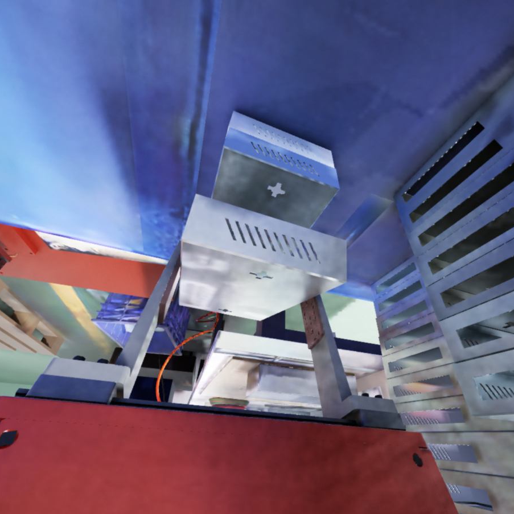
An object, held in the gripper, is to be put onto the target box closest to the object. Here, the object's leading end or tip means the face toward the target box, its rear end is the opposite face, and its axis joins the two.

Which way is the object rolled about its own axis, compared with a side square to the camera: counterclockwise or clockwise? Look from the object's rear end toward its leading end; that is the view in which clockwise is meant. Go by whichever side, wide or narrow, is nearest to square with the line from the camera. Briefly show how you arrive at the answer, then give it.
Across its leading end, its midline runs from [188, 252] to [292, 278]
Square to the camera, that would run from [189, 256] to [295, 275]
So it's rolled about 10° clockwise
Final answer: Clockwise
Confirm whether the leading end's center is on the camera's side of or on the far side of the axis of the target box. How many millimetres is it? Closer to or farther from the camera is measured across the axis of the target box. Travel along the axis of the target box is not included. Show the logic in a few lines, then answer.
Leading end at [243, 265], target box at [251, 237]
Gap along the axis ≈ 38.3 mm
Pushed straight on, it lands at [248, 233]
Its miss has a component of 4.3 px towards the camera
Scale that way ≈ 0.69 px/mm
Offset = 4.3 / 0.69 = 6.2 mm
Final answer: Camera's side, 6.2 mm
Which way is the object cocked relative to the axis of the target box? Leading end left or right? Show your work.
Leading end at [243, 265]
20 mm back along its center line: [239, 288]
If it were straight, that would be at [240, 286]
The difference has a component of 1.2 px left
At about 1.23 px/mm, that's 1.2 / 1.23 = 1.0 mm
Its rear end leans asin(1.0 / 20) = 3° that way, so its leading end points right
Final answer: Right
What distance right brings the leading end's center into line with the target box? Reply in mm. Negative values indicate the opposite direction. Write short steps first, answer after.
Leading end at [243, 265], target box at [251, 237]
Gap along the axis ≈ 38.3 mm
Pushed straight on, it lands at [248, 233]
Its miss has a component of 4.5 px left
Scale that way ≈ 1.04 px/mm
Offset = 4.5 / 1.04 = 4.3 mm
Final answer: 4.3
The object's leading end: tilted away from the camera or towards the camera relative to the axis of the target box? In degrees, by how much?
Towards, 13°
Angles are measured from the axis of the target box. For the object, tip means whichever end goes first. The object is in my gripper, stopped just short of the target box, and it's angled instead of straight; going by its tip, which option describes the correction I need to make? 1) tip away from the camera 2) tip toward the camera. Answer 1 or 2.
1
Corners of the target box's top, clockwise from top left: [222, 145], [340, 189], [267, 287], [193, 269]
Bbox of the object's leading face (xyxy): [185, 193, 346, 297]
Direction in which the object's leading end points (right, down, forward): [0.13, -0.90, 0.42]
